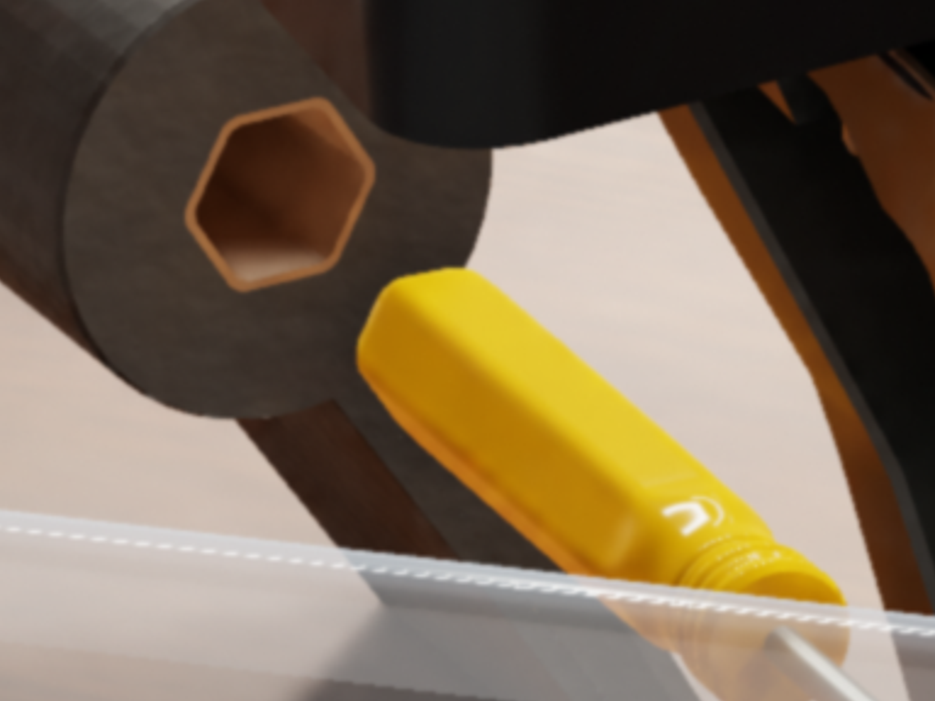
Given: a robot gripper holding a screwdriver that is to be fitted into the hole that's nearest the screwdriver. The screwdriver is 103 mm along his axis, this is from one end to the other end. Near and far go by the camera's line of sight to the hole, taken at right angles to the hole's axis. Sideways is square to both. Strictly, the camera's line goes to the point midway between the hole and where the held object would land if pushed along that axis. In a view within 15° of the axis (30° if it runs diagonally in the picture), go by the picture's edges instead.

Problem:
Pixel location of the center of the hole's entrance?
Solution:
[280, 194]
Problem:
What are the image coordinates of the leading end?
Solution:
[421, 333]
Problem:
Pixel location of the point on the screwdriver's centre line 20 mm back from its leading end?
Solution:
[550, 445]
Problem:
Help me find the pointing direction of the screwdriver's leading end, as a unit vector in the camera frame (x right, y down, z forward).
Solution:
[-0.33, -0.29, 0.90]
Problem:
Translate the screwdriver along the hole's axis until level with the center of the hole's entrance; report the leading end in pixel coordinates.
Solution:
[288, 233]
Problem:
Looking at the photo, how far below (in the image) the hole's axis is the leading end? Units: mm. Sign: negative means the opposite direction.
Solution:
+1.6
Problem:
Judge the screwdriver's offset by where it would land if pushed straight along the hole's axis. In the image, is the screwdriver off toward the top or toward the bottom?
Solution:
Bottom
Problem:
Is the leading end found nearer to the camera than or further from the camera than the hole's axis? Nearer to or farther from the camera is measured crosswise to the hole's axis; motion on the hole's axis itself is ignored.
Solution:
further
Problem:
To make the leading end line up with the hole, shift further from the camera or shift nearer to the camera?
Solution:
nearer
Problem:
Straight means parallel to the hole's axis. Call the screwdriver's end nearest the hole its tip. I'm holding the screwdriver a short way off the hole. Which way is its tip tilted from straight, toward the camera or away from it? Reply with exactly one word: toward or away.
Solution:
away
